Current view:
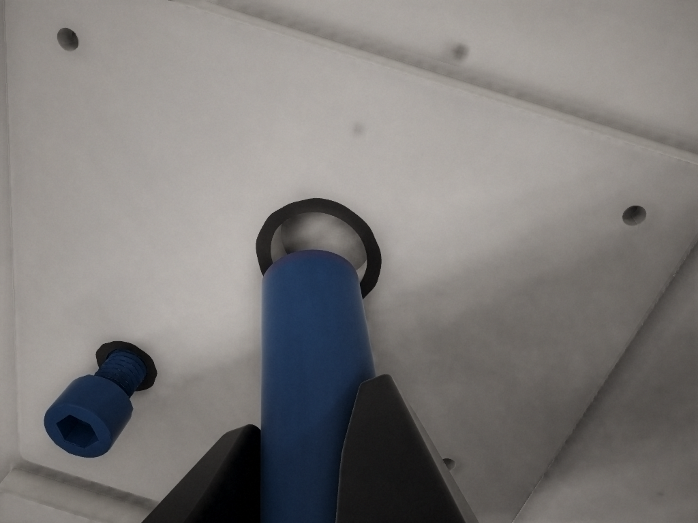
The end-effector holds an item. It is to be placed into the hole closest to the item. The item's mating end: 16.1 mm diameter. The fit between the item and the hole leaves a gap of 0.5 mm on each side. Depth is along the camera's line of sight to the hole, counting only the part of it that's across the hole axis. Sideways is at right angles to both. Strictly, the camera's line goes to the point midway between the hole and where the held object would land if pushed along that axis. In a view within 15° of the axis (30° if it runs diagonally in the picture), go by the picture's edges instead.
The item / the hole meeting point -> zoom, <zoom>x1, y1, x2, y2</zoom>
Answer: <zoom>90, 123, 490, 523</zoom>
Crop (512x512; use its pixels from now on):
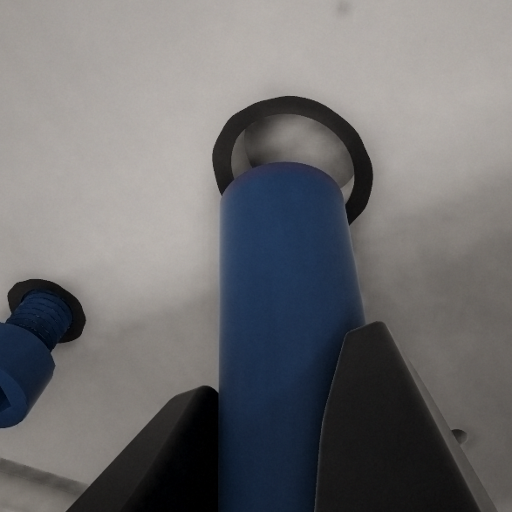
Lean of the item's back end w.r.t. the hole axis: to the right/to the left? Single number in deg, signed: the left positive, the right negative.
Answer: -18.7
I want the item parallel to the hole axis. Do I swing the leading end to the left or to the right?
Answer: Right
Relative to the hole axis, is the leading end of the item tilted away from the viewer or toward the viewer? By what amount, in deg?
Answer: Toward, 7.6°
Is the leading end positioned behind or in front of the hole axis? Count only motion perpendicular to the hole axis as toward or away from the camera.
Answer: Behind
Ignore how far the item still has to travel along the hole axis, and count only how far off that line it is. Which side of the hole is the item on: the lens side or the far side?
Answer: the far side
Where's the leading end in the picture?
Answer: [281, 206]
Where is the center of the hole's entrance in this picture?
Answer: [291, 172]
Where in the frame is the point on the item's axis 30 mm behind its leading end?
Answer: [301, 417]
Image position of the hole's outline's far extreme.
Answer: [271, 221]
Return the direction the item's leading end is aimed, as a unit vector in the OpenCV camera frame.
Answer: [-0.12, -0.66, 0.74]
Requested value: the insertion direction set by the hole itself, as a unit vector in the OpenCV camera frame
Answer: [0.15, -0.47, 0.87]
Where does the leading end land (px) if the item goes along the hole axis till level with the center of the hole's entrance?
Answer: [290, 184]
